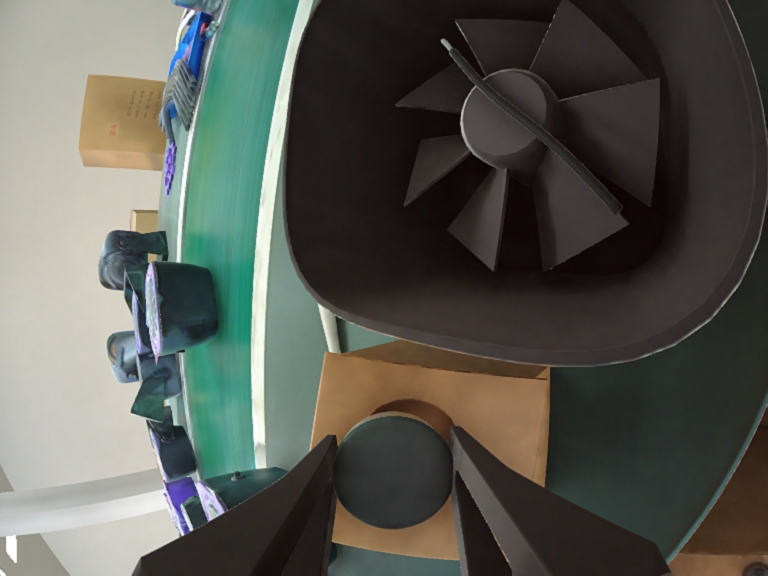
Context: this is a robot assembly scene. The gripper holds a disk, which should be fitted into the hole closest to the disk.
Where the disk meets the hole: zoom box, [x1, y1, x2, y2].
[280, 326, 530, 576]
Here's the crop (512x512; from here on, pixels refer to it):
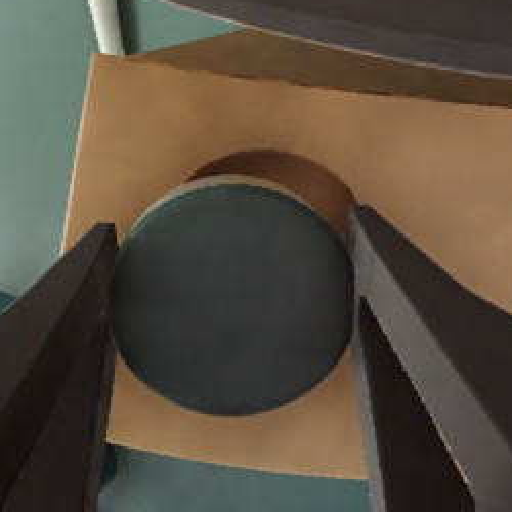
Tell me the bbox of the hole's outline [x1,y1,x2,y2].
[151, 149, 373, 359]
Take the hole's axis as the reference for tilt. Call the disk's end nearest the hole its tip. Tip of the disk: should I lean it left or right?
Right.
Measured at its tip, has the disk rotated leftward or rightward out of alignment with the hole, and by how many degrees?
Leftward, 5°
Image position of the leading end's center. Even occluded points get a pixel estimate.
(230,283)
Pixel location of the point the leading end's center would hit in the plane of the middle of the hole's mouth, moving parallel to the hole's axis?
(233,273)
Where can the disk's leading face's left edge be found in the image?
(117,280)
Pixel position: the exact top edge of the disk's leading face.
(230,174)
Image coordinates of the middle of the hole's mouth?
(262,258)
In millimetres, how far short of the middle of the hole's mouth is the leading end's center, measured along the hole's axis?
Unclear when looking along the axis: probably 4 to 18 mm. A look from the side would settle it.
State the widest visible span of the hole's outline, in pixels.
223
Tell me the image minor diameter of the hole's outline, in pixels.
209
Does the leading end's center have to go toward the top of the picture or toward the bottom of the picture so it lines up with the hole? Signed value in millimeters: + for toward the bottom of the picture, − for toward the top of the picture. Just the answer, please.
-2.9
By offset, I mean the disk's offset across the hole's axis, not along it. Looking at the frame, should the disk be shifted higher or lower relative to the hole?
Higher
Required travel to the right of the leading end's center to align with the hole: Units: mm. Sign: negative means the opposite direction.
5.2
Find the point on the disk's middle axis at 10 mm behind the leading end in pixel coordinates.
(231,298)
